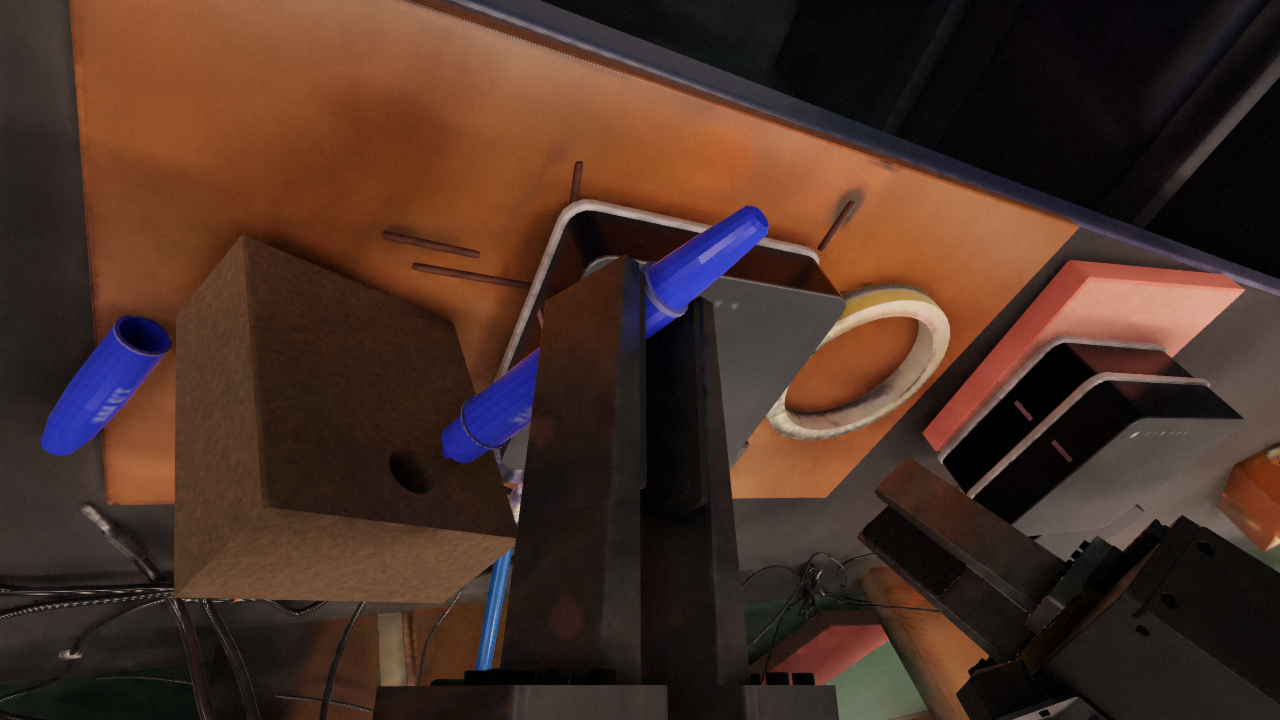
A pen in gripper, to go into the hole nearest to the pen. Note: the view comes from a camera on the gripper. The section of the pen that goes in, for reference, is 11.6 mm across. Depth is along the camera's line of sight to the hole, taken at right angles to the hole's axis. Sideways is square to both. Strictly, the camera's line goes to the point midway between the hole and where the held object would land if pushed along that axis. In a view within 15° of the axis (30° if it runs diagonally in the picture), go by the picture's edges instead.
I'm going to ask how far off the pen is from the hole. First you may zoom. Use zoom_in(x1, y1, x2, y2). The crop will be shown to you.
zoom_in(340, 350, 540, 550)
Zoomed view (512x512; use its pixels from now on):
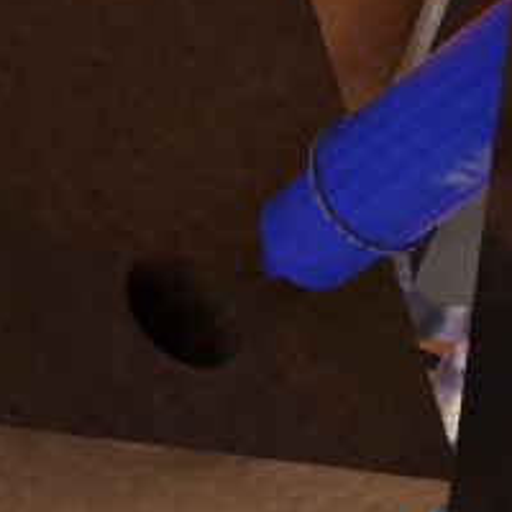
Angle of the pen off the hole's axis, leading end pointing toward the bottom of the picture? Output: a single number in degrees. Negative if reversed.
-3
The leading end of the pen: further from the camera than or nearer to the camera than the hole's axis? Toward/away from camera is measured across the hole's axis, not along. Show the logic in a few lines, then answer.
Leading end at x=268, y=268, hole at x=185, y=309
Gap along the axis ≈ 4.8 mm
Pushed straight in, it lands at x=240, y=293
Its miss has a component of 51.0 px further from the camera
Scale that way ≈ 6.1 px/mm
Offset = 51.0 / 6.1 = 8.4 mm
So: Further
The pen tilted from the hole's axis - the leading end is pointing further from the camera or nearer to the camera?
Further
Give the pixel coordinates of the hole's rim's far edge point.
x=218, y=280
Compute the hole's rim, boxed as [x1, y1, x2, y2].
[125, 252, 243, 368]
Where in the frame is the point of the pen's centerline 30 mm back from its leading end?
x=432, y=146
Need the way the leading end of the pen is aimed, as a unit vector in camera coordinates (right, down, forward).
[-0.69, 0.47, 0.55]
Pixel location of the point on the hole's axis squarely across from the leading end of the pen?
x=214, y=283
